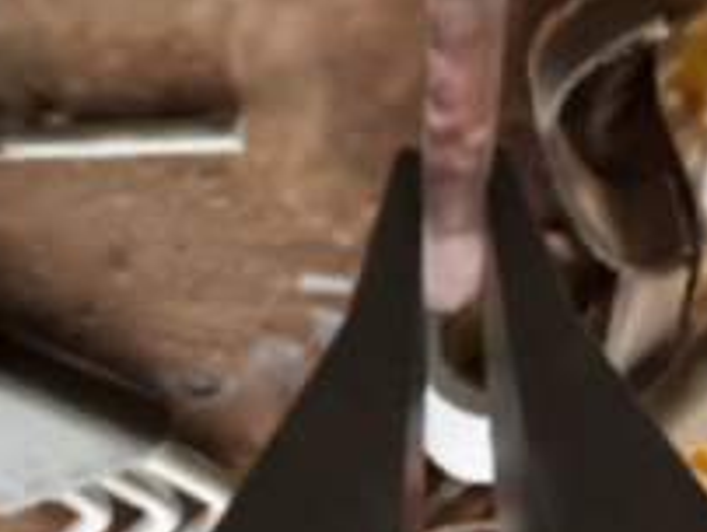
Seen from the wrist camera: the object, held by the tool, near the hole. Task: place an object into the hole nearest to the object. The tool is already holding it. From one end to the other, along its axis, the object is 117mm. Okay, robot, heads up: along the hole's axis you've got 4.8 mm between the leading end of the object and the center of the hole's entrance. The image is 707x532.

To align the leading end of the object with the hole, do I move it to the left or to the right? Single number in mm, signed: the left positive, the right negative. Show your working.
Leading end at (450, 291), hole at (496, 338)
Gap along the axis ≈ 4.8 mm
Pushed straight in, it lands at (449, 302)
Its miss has a component of 49.8 px to the left
Scale that way ≈ 7.27 px/mm
Offset = 49.8 / 7.27 = 6.9 mm
=> -6.9

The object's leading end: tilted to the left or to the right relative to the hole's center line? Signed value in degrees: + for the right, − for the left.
0

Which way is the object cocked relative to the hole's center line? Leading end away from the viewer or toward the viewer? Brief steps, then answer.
If it were straight, the object would be seen about 19° from end-on
It's seen about 23° from end-on
Its rear end leans 23 - 19 = 4° away from the viewer, so its leading end points toward the viewer
=> toward

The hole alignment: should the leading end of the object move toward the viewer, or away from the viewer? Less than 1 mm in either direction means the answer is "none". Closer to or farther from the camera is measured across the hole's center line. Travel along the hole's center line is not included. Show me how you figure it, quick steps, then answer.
Leading end at (450, 291), hole at (496, 338)
Gap along the axis ≈ 4.8 mm
Pushed straight in, it lands at (449, 302)
Its miss has a component of 30.9 px away from the viewer
Scale that way ≈ 6.93 px/mm
Offset = 30.9 / 6.93 = 4.5 mm
=> toward
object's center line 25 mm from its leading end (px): (453, 208)
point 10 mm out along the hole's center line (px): (499, 316)
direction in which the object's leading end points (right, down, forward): [0.01, 0.42, 0.91]
